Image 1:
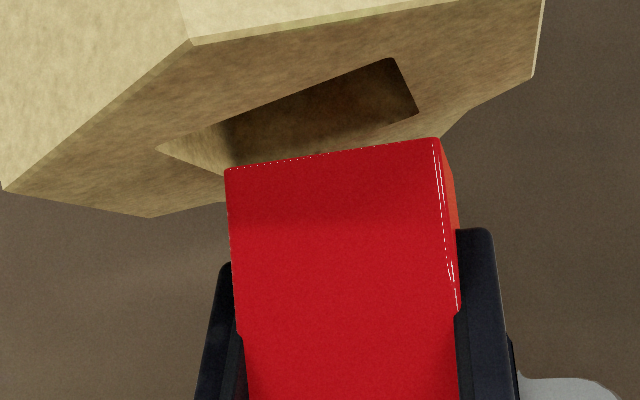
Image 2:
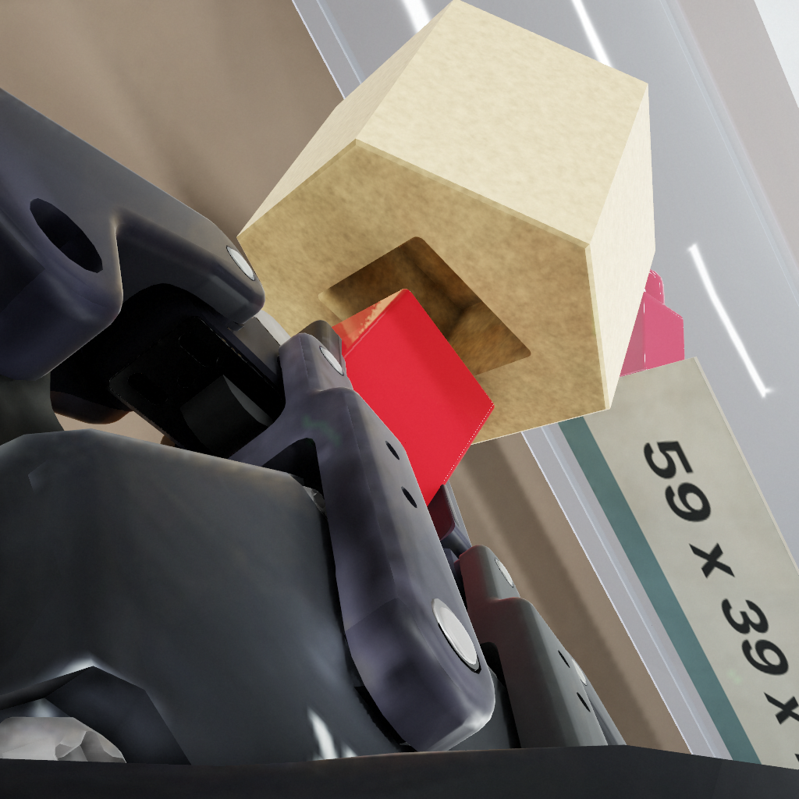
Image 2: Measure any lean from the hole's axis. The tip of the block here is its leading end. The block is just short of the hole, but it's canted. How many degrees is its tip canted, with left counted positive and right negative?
-9°
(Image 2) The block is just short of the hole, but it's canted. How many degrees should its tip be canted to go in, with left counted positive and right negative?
+9°
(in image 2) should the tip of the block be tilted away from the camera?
no
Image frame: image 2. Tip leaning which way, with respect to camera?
Away from the camera.
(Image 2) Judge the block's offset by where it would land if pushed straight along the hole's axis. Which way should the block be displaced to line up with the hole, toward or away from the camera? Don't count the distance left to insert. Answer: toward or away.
toward
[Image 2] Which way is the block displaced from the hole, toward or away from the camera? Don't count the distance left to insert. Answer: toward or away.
away
